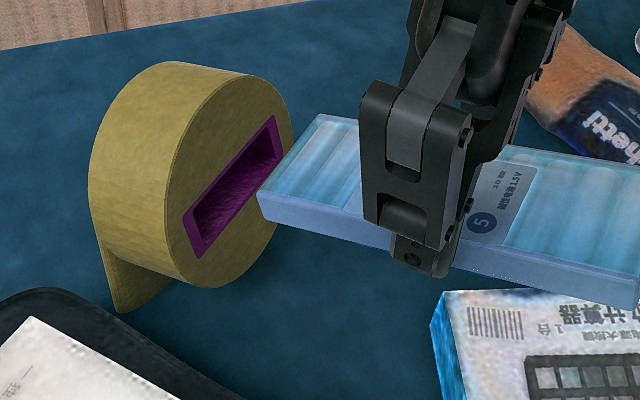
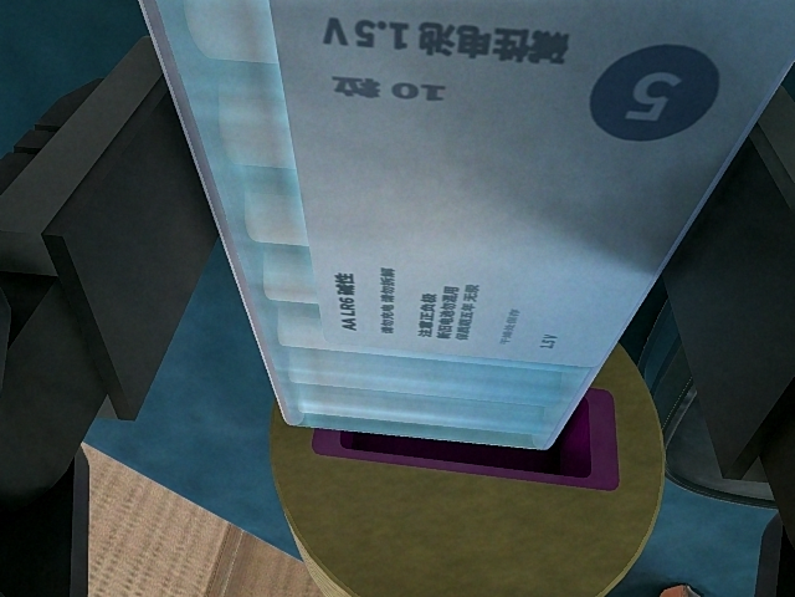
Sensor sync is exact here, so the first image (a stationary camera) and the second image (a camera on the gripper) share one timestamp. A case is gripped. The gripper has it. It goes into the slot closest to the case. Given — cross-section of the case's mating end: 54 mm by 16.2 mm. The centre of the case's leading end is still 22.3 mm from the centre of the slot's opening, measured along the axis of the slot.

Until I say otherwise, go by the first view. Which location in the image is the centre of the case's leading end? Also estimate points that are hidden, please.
[291, 164]
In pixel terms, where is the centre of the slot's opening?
[237, 184]
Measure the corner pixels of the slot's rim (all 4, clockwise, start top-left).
[267, 124], [276, 160], [204, 247], [191, 211]
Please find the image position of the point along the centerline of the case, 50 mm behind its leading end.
[397, 185]
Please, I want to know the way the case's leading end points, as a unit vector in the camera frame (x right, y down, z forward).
[-0.85, -0.19, 0.49]
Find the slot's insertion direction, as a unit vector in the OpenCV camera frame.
[-0.86, -0.23, 0.45]
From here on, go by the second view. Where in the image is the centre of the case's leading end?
[419, 404]
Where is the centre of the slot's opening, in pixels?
[466, 421]
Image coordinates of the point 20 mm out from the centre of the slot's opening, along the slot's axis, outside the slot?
[476, 382]
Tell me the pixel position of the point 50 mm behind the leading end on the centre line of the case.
[434, 273]
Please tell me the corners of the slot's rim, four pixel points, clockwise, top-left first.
[352, 367], [588, 395], [591, 479], [338, 447]
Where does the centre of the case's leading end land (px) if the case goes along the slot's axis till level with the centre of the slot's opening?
[414, 445]
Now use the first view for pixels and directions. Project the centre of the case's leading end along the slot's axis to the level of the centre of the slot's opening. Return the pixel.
[247, 153]
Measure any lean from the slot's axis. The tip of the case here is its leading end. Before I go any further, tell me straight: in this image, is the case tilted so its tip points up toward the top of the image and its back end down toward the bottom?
No
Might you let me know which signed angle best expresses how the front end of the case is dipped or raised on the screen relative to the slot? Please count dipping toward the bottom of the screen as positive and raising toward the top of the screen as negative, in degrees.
+2.3°
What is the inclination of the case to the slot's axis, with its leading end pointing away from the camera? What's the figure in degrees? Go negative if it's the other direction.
2.6
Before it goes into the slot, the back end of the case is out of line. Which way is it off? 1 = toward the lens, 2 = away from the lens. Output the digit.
1
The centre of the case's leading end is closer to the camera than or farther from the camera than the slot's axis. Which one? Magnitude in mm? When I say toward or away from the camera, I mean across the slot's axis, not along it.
farther, 2.2 mm
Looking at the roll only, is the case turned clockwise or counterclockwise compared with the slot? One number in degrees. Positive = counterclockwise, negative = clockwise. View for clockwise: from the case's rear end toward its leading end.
1.5
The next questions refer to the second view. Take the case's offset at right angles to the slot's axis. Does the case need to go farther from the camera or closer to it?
Farther from the camera, by 8.8 mm.
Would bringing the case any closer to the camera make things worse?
Yes
